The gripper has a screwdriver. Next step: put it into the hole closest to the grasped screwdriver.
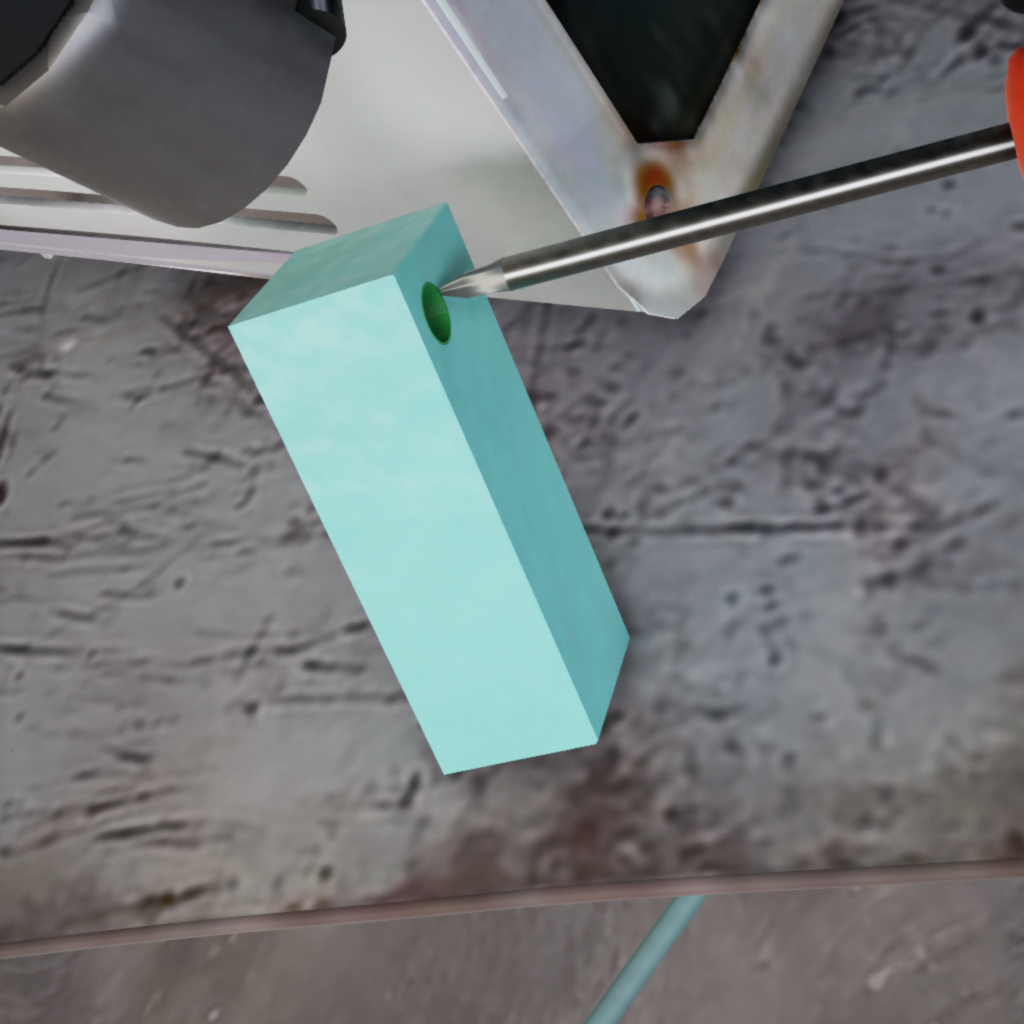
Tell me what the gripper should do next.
Swing the screwdriver's tail end 2° up in the image and 6° towards the camera, pivoting on its leading end. Shift the screwdriver 3.3 mm down in the image and 2.6 mm towards the camera. Then guide it straight in.
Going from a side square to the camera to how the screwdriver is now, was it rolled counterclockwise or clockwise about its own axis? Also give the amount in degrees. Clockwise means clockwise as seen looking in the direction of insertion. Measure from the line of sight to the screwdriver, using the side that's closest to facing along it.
5° counterclockwise
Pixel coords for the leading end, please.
(442, 291)
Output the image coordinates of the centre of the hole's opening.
(436, 313)
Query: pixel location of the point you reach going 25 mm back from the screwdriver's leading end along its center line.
(580, 254)
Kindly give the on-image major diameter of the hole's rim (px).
60
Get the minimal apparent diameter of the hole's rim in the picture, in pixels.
22
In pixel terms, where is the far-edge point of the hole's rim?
(446, 310)
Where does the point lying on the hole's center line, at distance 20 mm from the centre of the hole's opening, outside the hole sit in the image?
(543, 280)
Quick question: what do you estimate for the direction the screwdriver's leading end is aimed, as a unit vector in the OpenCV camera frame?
[-0.94, 0.22, 0.26]
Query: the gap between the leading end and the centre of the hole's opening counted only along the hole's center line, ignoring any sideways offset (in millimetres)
1.1
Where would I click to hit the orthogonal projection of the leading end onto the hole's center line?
(442, 311)
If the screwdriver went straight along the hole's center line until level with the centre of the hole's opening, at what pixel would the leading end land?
(436, 293)
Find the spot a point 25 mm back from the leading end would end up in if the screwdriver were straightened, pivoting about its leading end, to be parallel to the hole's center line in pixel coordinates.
(575, 250)
